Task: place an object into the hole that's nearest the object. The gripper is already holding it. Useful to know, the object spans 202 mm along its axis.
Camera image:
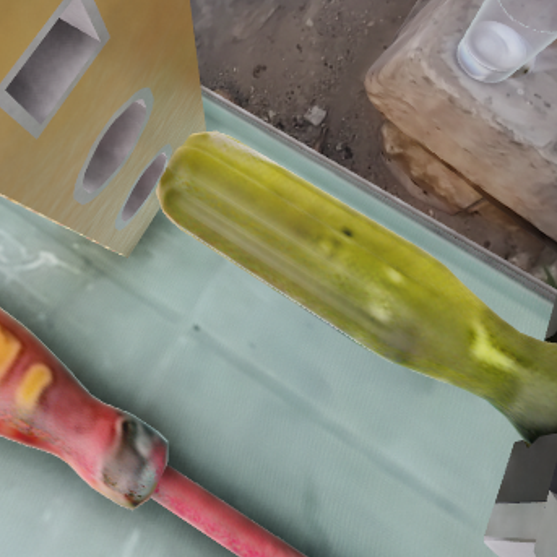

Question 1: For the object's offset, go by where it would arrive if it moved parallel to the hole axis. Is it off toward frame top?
Yes

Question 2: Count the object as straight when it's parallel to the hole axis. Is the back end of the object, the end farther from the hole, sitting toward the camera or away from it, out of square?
Toward the camera

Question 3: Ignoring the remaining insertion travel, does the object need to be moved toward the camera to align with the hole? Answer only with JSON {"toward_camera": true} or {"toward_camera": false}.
{"toward_camera": false}
